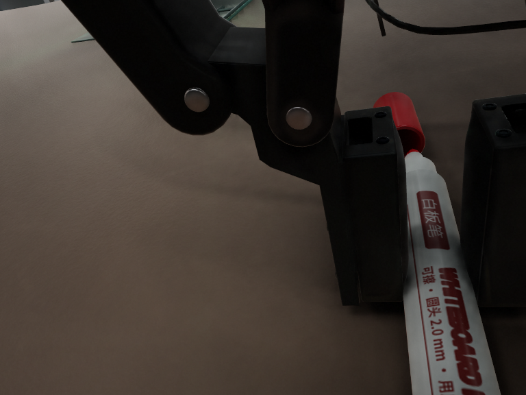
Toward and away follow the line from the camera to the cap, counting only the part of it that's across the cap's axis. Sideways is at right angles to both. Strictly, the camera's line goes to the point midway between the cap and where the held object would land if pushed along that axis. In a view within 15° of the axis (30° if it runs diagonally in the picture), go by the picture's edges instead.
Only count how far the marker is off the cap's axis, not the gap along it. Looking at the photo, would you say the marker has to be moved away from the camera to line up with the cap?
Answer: No
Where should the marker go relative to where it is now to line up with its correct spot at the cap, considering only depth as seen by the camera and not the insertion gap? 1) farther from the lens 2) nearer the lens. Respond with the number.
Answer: 2
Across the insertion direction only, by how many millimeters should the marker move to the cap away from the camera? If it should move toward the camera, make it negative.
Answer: -2.4 mm
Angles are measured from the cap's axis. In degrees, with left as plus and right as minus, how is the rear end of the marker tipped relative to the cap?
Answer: +3°
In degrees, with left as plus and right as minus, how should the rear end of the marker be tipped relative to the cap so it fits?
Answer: -3°
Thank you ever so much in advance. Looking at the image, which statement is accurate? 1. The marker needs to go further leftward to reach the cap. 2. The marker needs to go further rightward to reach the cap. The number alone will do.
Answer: 1
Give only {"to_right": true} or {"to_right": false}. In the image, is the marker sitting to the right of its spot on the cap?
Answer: {"to_right": true}
